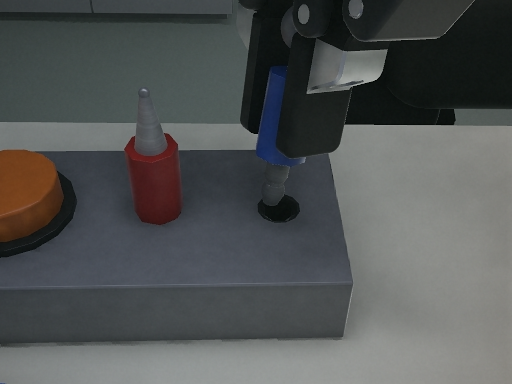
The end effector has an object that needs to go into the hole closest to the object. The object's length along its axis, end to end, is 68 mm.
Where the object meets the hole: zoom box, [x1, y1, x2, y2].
[210, 130, 340, 260]
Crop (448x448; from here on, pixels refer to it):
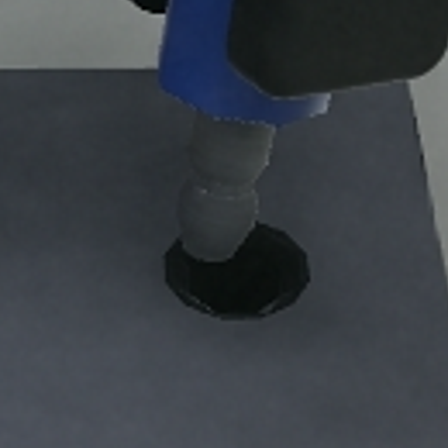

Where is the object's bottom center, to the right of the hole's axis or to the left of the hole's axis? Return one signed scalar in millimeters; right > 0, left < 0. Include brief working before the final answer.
Bottom at (207, 251), hole at (236, 268)
Gap along the axis ≈ 6.7 mm
Pushed straight in, it lands at (205, 299)
Its miss has a component of 29.5 px left
Scale that way ≈ 9.74 px/mm
Offset = 29.5 / 9.74 = 3.0 mm
Final answer: -3.0

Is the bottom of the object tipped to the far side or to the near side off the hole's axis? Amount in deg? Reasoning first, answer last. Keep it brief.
If it were straight, the object would be seen about 47° from end-on
It's seen about 63° from end-on
Its rear end leans 63 - 47 = 16° to the far side, so its bottom points to the near side
Final answer: 16 degrees to the near side

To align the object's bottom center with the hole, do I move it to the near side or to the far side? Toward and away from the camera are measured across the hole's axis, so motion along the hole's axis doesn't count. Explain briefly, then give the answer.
Bottom at (207, 251), hole at (236, 268)
Gap along the axis ≈ 6.7 mm
Pushed straight in, it lands at (205, 299)
Its miss has a component of 33.1 px to the near side
Scale that way ≈ 6.73 px/mm
Offset = 33.1 / 6.73 = 4.9 mm
Final answer: Far side

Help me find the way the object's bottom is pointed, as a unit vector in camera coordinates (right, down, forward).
[-0.17, 0.88, 0.45]

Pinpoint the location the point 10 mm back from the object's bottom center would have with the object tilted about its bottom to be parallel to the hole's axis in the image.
(210, 175)
